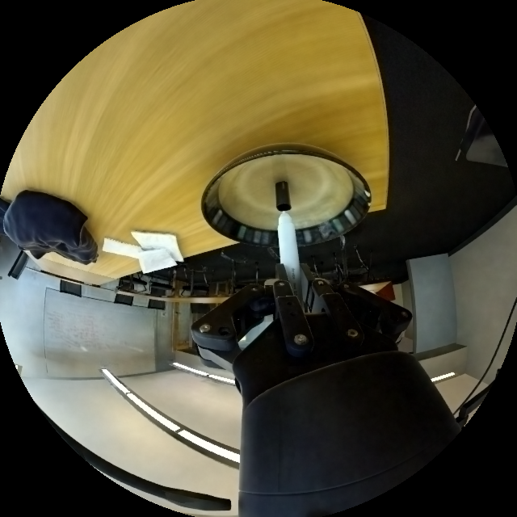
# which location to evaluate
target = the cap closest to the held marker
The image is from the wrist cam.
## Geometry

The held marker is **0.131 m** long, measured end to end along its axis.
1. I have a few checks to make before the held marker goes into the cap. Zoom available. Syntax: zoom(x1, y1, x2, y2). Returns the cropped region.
zoom(240, 150, 340, 250)
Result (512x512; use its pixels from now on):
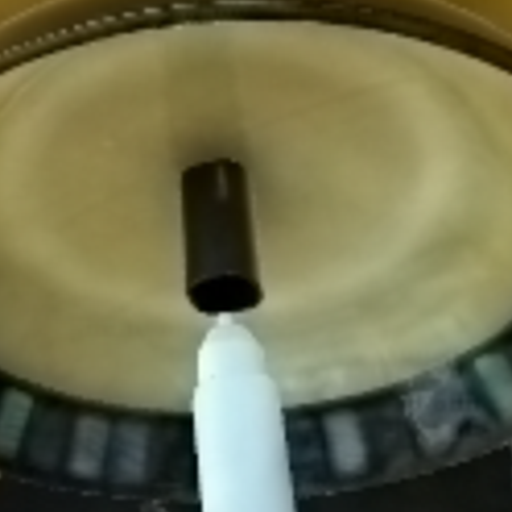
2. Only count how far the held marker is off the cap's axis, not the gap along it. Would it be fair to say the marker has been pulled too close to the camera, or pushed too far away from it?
pulled
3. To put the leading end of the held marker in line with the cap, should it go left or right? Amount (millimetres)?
Right, 0.4 mm
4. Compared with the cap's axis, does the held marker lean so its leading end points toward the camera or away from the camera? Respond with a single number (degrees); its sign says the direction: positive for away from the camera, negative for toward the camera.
12
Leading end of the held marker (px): [224, 315]
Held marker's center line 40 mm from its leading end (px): [242, 458]
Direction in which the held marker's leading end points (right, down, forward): [-0.01, -0.87, 0.49]
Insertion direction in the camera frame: [0.00, -0.95, 0.30]
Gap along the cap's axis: 8.4 mm
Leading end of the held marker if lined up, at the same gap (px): [226, 324]
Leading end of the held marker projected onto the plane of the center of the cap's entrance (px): [222, 284]
